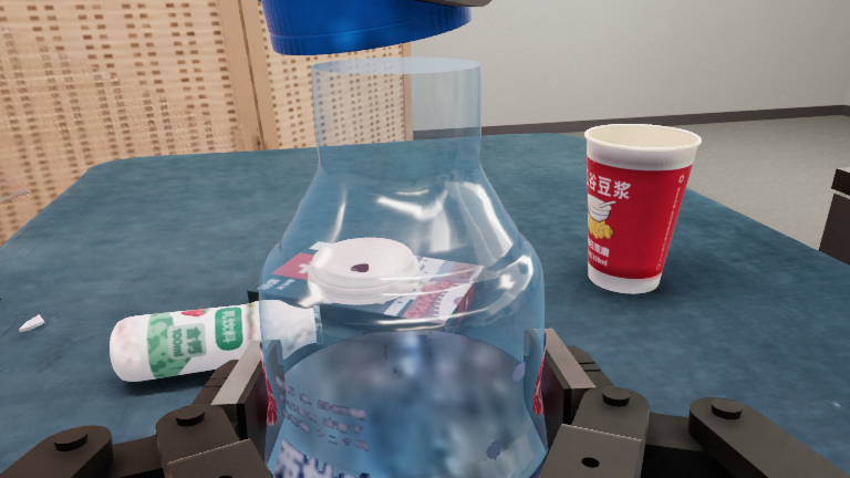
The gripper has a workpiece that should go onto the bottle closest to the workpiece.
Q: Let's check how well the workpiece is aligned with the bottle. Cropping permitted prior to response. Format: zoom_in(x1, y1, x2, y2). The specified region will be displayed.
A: zoom_in(200, 0, 590, 390)
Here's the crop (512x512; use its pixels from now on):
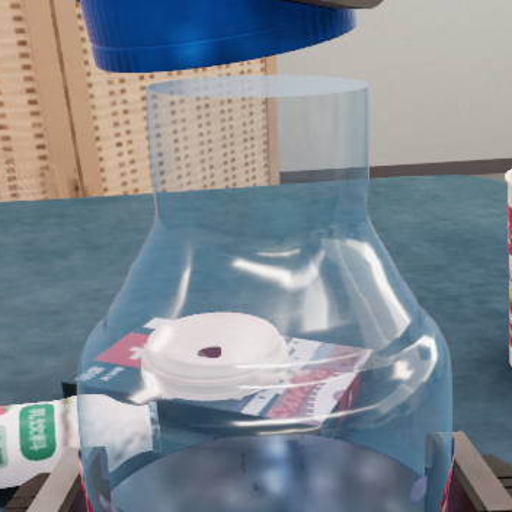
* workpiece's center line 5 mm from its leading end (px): (220, 8)
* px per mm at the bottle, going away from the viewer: 0.7
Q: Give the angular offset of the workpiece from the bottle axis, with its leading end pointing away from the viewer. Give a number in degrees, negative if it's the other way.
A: 5
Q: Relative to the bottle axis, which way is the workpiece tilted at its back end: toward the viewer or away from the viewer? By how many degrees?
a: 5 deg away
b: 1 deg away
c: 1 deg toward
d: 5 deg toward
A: d
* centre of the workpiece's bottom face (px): (226, 42)
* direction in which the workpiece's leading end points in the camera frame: [0.14, 0.87, 0.46]
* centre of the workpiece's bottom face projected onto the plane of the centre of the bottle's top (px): (228, 80)
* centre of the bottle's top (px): (257, 83)
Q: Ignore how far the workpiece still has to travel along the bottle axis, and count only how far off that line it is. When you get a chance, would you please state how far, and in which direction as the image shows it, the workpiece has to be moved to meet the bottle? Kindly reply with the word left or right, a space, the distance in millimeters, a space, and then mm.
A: right 4.5 mm
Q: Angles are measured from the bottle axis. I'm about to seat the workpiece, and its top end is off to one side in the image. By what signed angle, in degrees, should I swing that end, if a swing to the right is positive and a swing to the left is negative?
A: 7°
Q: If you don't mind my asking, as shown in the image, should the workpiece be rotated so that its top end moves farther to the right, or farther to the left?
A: Its top end should move 7° farther to the right.
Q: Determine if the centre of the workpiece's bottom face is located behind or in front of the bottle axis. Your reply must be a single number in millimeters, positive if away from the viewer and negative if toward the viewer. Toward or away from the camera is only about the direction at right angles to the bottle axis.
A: 5.7
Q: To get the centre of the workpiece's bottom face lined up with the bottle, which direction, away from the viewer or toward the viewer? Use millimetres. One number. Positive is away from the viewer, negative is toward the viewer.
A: -5.7
